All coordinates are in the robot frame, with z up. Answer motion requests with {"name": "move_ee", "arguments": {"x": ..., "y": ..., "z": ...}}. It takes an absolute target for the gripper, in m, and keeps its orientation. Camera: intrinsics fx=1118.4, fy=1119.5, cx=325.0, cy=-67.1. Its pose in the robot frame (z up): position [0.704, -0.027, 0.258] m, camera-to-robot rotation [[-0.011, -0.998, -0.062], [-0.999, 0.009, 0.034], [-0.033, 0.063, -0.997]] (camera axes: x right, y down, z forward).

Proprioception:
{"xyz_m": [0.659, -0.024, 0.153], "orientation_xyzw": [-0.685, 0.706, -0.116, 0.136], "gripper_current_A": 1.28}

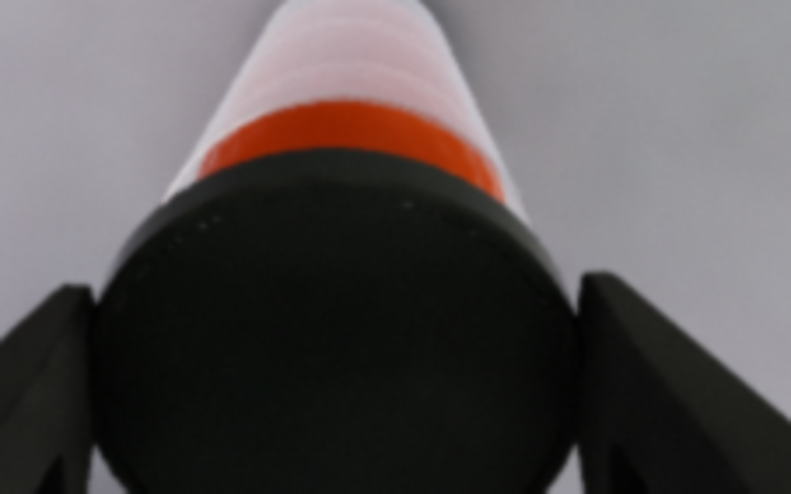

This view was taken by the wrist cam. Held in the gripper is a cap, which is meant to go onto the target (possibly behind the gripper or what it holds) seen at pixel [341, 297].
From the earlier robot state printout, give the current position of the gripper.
[0.659, -0.024, 0.153]
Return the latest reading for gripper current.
1.28 A
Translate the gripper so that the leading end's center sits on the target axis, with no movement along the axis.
{"name": "move_ee", "arguments": {"x": 0.659, "y": -0.024, "z": 0.153}}
